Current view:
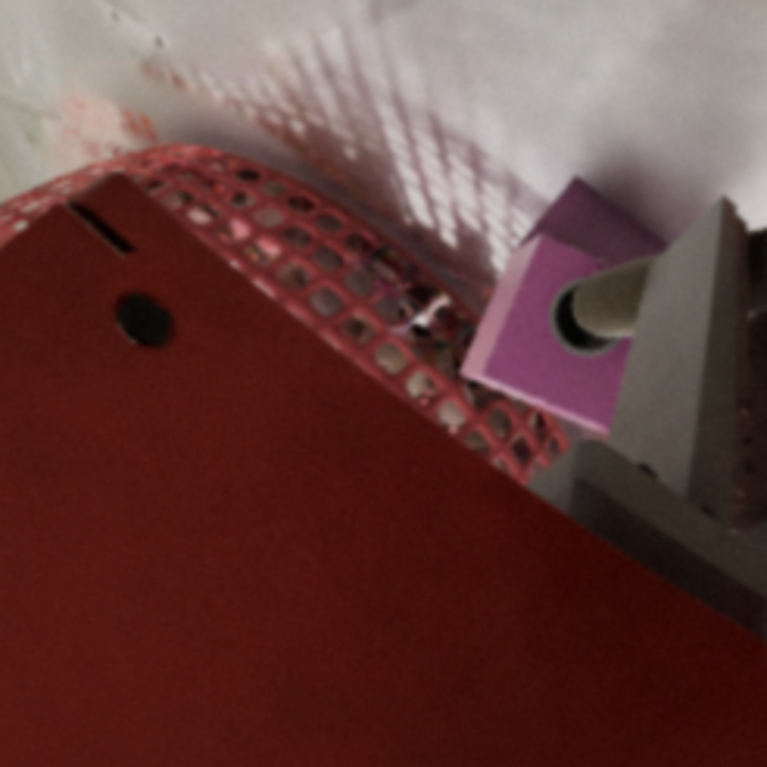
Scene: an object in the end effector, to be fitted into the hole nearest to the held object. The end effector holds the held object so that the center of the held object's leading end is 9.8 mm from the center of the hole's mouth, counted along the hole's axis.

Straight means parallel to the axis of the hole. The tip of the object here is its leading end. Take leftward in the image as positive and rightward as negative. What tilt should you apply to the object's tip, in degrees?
-10°

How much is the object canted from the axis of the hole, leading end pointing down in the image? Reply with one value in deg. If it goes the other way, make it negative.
2

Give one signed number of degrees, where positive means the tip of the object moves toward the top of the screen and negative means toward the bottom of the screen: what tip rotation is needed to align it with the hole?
2

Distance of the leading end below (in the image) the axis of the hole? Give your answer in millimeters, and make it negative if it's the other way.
-2.3

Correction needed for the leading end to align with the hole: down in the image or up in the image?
Down
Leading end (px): (599,305)
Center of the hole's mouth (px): (588,317)
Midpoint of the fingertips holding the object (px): (739,277)
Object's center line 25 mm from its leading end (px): (644,296)
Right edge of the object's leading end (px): (626,306)
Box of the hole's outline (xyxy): [555, 283, 621, 350]
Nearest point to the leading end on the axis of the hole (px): (597,315)
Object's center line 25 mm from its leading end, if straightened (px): (626,299)
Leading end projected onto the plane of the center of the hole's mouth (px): (590,307)
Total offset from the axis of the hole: 2.4 mm
